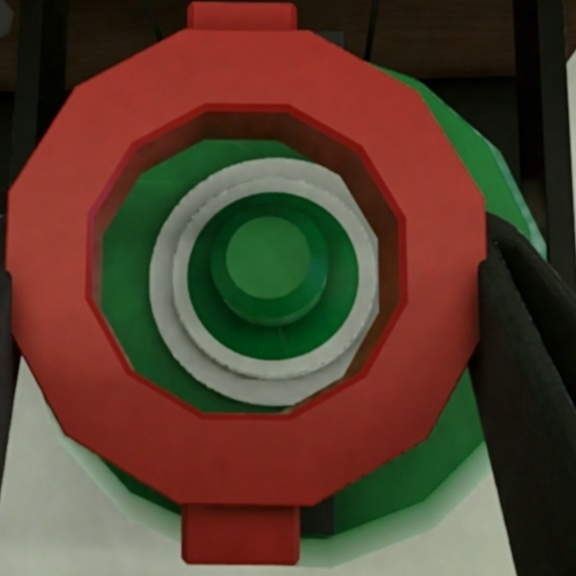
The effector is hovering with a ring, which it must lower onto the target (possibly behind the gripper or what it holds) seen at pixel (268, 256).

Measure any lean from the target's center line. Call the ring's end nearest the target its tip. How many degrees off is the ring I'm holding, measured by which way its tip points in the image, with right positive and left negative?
-8.0°
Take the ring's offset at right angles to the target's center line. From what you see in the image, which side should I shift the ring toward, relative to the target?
The right
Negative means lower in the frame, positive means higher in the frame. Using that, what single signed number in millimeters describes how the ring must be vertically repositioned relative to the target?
+6.5 mm
